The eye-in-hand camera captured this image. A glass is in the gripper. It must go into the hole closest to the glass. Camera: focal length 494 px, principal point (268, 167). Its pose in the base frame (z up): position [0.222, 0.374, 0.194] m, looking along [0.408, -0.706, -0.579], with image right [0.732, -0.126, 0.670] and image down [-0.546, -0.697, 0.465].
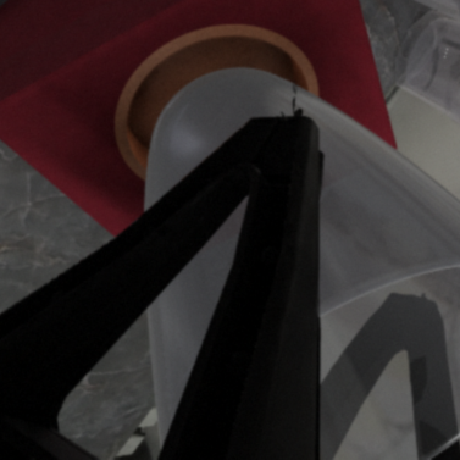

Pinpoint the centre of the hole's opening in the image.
(222, 121)
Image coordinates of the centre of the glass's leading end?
(230, 138)
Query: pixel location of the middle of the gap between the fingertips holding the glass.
(355, 233)
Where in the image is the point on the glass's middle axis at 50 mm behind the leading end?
(284, 239)
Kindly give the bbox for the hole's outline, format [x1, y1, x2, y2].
[126, 36, 308, 189]
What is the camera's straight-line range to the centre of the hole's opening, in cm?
17.1 cm
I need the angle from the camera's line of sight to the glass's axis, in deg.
36 degrees
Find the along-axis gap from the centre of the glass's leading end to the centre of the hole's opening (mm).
9 mm
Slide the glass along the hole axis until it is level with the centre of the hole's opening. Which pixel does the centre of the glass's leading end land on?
(223, 123)
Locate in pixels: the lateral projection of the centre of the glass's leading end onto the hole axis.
(229, 137)
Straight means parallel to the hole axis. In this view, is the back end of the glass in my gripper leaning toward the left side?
No
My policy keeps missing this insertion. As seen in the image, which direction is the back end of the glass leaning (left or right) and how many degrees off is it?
Right, 3 degrees
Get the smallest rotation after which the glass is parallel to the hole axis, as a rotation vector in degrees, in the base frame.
[6, -2, 3]
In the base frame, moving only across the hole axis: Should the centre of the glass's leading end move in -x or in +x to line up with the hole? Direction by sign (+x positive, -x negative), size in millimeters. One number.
0
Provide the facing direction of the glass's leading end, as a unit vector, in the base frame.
[0.37, -0.10, -0.93]
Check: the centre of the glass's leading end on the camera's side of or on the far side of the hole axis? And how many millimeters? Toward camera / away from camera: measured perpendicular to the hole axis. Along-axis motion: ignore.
Far side, 1 mm
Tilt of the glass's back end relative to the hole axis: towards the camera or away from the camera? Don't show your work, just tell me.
Towards
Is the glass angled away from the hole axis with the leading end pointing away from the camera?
Yes
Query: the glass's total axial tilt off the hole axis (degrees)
7 degrees
